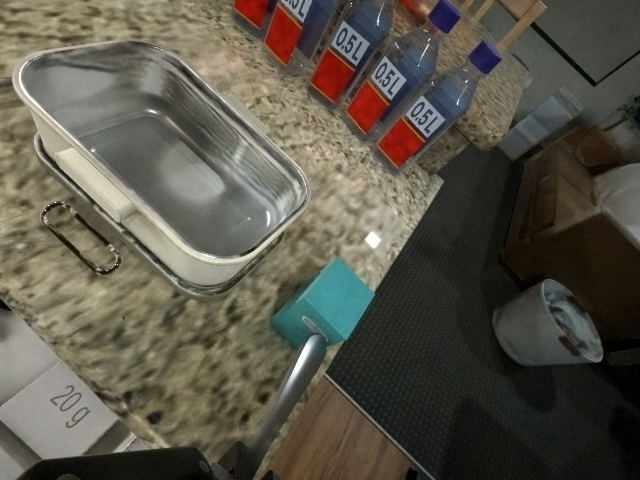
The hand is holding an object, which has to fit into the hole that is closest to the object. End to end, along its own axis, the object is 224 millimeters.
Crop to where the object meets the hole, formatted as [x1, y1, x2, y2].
[200, 270, 340, 410]
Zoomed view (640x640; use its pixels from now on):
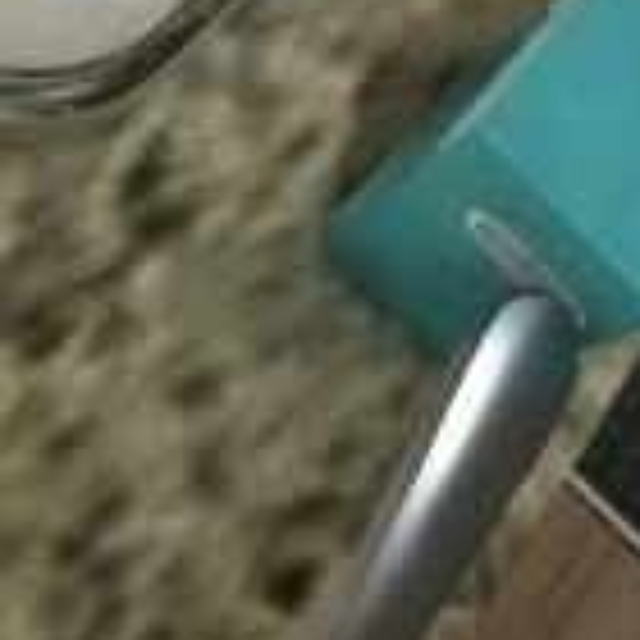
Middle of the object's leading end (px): (555, 300)
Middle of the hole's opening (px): (525, 269)
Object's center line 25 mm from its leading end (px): (486, 419)
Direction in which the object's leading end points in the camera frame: [0.40, -0.41, 0.82]
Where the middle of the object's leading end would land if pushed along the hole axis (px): (559, 294)

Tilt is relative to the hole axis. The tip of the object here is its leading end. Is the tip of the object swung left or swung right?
It's swung left.

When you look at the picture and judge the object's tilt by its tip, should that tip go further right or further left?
The tip should go further right.

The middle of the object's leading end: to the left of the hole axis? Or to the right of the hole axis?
Right

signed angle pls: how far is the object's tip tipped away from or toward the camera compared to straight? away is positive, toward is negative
+13°

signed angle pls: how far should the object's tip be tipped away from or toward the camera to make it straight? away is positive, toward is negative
-13°
